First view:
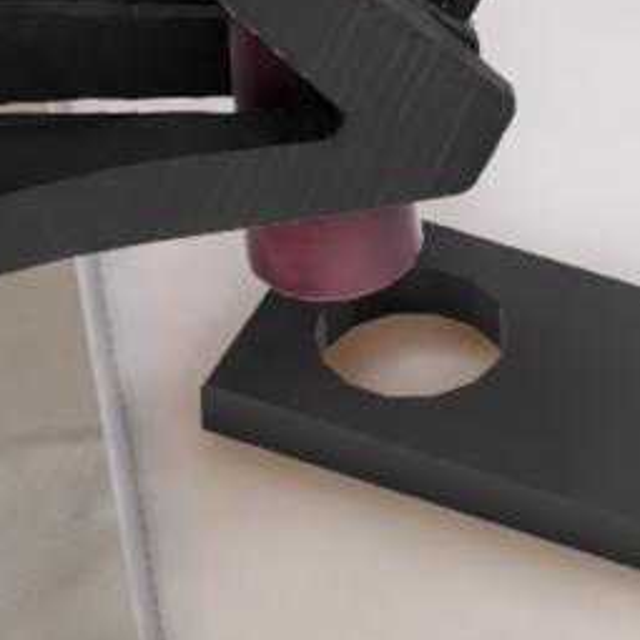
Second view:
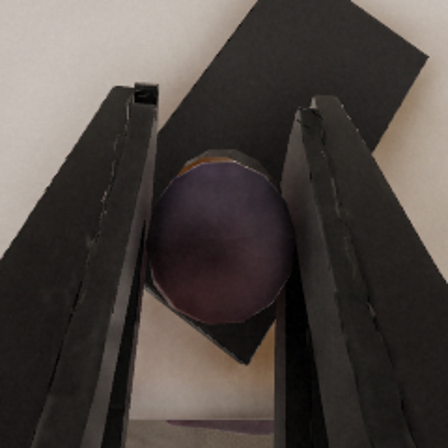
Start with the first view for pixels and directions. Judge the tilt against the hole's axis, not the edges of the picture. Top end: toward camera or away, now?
away
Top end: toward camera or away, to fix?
toward
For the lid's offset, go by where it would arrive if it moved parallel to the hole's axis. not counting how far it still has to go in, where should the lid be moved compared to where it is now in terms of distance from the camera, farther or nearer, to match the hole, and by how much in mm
nearer, 3 mm
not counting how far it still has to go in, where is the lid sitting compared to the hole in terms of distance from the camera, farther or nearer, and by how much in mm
farther, 3 mm
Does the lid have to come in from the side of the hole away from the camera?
Yes
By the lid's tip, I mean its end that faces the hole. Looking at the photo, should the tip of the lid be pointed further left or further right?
It should be pointed further left.
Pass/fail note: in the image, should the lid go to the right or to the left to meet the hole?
To the right
